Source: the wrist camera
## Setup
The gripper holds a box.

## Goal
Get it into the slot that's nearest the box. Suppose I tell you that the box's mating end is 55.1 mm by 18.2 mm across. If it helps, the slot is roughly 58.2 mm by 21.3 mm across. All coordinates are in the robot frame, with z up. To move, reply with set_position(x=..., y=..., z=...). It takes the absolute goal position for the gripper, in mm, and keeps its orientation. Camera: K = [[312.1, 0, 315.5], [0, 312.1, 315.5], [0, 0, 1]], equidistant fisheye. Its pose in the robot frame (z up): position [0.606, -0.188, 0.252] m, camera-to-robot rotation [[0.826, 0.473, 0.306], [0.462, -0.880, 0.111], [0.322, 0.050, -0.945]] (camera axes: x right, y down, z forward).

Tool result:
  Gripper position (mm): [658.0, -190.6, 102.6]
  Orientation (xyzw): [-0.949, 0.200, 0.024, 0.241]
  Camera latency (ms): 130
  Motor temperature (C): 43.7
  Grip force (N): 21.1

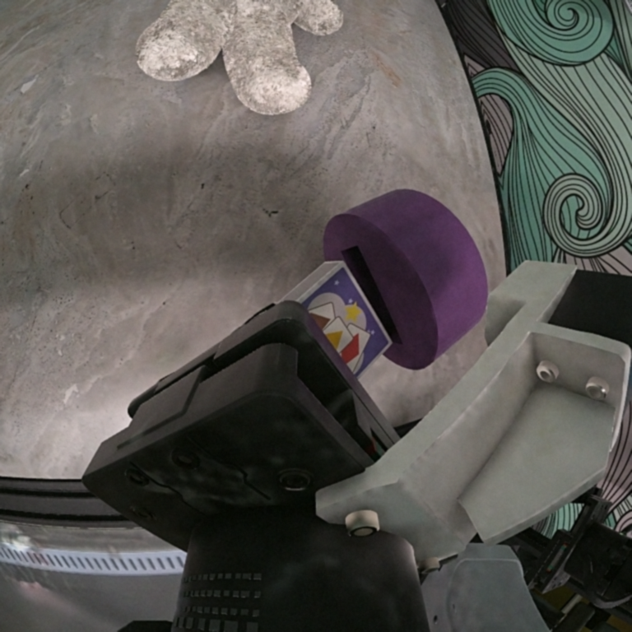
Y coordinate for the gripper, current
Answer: -190.6

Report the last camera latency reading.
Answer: 130 ms
